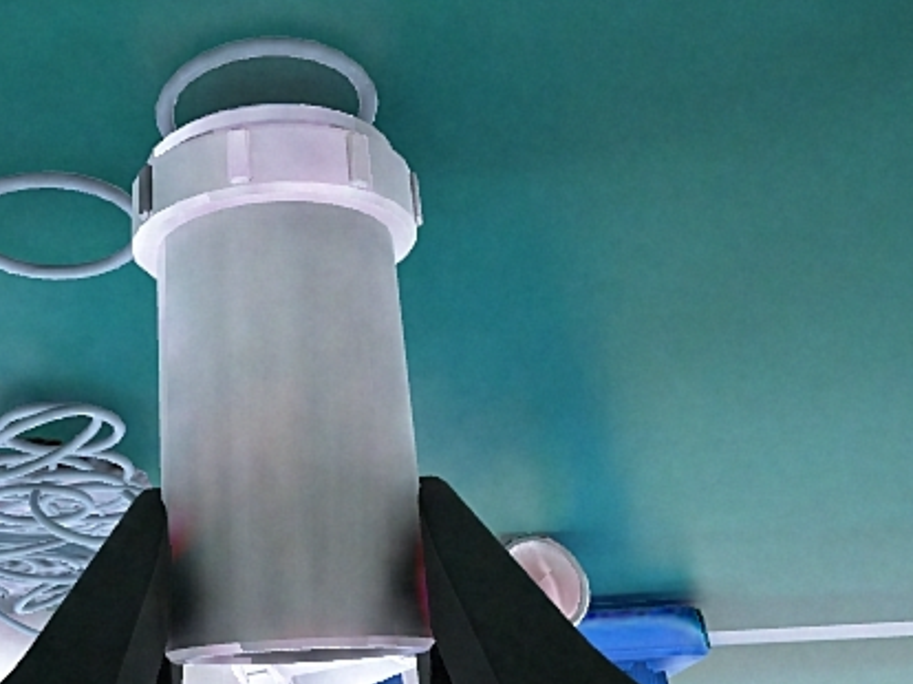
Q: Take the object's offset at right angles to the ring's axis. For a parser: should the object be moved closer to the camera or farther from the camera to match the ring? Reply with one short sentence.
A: It should be moved closer to the camera.

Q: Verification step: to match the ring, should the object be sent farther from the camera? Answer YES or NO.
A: NO

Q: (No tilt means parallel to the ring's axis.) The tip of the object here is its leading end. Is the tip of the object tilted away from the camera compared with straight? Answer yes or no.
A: no

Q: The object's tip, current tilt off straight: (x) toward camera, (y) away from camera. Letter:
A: x
